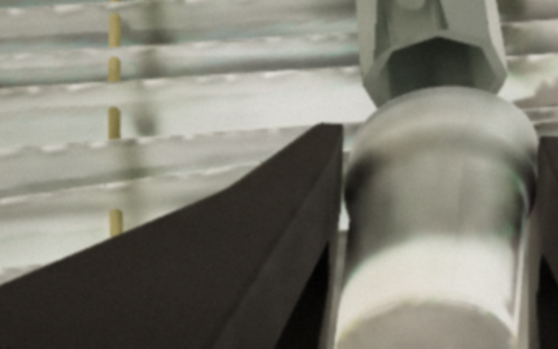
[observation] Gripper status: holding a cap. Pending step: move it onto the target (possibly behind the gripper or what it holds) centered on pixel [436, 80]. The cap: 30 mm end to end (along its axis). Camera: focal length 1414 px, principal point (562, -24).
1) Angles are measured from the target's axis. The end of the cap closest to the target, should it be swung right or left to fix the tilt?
It should be swung left.
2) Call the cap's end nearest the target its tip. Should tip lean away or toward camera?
toward
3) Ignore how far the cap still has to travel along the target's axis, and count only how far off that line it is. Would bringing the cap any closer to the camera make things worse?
No
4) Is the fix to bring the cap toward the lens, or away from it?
Toward the lens, 2.6 mm.
